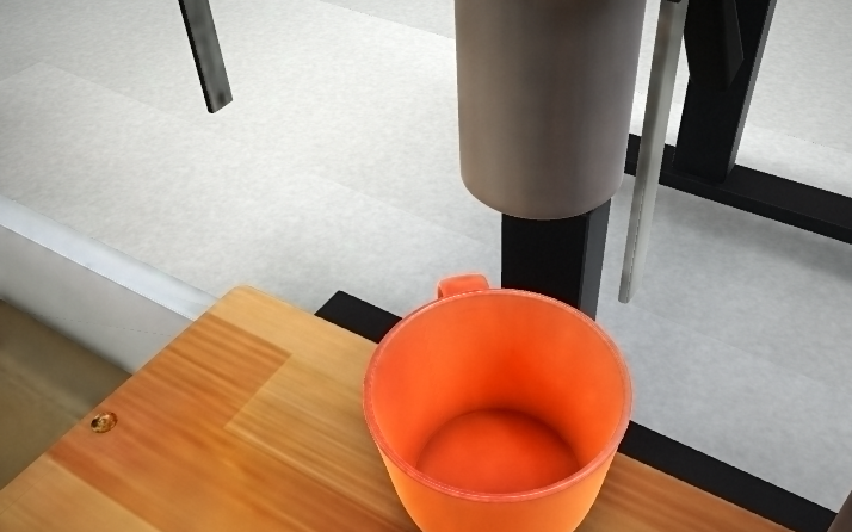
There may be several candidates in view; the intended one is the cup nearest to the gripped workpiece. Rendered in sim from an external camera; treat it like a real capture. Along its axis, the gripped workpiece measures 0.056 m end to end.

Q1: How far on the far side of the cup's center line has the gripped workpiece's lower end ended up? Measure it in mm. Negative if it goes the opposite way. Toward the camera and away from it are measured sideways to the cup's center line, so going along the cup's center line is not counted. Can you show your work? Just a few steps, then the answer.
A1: Lower end at (541, 170), cup at (496, 381)
Gap along the axis ≈ 52.2 mm
Pushed straight in, it lands at (531, 363)
Its miss has a component of 18.8 px away from the camera
Scale that way ≈ 3.56 px/mm
Offset = 18.8 / 3.56 = 5.3 mm
So: 5.3
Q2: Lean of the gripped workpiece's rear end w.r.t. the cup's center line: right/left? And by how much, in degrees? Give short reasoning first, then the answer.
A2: Lower end at (541, 170)
30 mm back along its center line: (548, 3)
If it were straight, that would be at (549, 4)
The difference has a component of 0.3 px left
At about 6.83 px/mm, that's 0.3 / 6.83 = 0.0 mm
Its rear end leans asin(0.0 / 30) = 0° that way
So: 0°
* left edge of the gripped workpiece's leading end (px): (460, 169)
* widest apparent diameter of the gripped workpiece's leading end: 163 px
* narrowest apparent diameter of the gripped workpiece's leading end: 95 px
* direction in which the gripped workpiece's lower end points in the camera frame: [0.04, 0.72, 0.69]
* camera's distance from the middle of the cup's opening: 17.0 cm
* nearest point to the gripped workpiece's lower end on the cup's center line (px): (496, 188)
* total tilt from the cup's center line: 1°
